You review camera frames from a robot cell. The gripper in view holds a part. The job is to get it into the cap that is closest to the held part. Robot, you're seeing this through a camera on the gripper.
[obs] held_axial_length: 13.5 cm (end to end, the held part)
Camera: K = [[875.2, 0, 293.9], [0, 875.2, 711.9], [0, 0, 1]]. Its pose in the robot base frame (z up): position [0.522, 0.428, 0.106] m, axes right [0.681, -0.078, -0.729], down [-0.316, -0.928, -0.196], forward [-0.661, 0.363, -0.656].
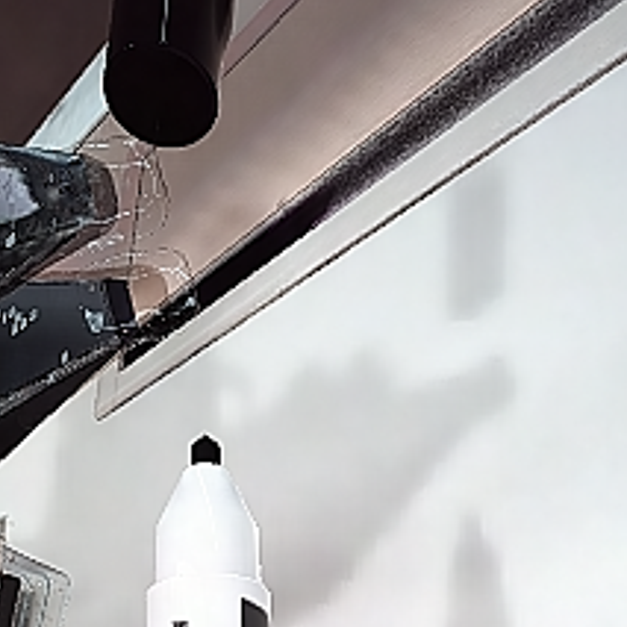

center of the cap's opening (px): [161, 99]
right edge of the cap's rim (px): [212, 109]
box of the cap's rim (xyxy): [108, 48, 212, 144]
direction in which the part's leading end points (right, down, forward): [-0.04, -0.97, 0.23]
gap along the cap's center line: 41 mm
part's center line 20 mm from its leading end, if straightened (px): [194, 573]
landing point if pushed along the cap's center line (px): [225, 180]

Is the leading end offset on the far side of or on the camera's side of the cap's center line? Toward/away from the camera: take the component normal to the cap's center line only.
far side

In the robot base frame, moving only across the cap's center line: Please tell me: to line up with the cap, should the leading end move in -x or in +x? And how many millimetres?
+x, 4 mm

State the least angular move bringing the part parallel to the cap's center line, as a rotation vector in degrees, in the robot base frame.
[-4, 1, -3]

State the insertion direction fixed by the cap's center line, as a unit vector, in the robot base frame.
[0.18, 0.98, 0.00]

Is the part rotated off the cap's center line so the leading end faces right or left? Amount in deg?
left, 5°

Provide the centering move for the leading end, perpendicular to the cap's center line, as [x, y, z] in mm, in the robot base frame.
[3.9, -0.6, 14.1]
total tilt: 5°
